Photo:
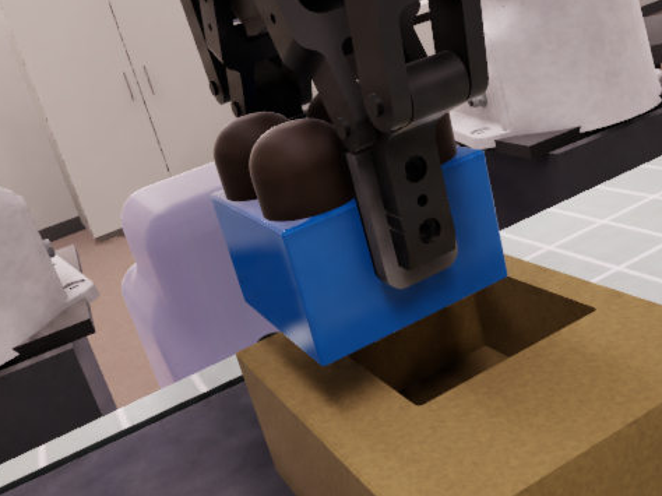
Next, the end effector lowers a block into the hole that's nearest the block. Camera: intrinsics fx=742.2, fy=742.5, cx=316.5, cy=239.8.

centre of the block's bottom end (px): (367, 289)
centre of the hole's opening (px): (446, 322)
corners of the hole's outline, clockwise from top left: (316, 333), (466, 261), (598, 309), (418, 407)
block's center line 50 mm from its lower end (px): (325, 135)
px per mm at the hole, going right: 3.2
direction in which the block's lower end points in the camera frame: [0.26, 0.91, 0.34]
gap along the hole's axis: 18 mm
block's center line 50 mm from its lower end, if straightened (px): (324, 135)
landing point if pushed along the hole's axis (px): (381, 340)
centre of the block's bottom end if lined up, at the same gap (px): (434, 271)

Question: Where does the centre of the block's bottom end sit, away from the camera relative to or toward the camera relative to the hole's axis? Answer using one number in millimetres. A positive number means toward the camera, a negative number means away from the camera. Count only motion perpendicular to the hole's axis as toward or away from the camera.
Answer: 1

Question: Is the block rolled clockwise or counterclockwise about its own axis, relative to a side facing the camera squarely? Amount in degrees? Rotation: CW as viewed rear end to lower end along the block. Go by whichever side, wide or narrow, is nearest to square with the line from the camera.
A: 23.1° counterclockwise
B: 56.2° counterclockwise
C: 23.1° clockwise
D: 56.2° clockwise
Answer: A

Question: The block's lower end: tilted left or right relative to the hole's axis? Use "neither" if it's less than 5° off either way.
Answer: neither

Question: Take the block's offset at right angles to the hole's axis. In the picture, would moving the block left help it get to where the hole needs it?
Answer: No
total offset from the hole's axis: 21 mm
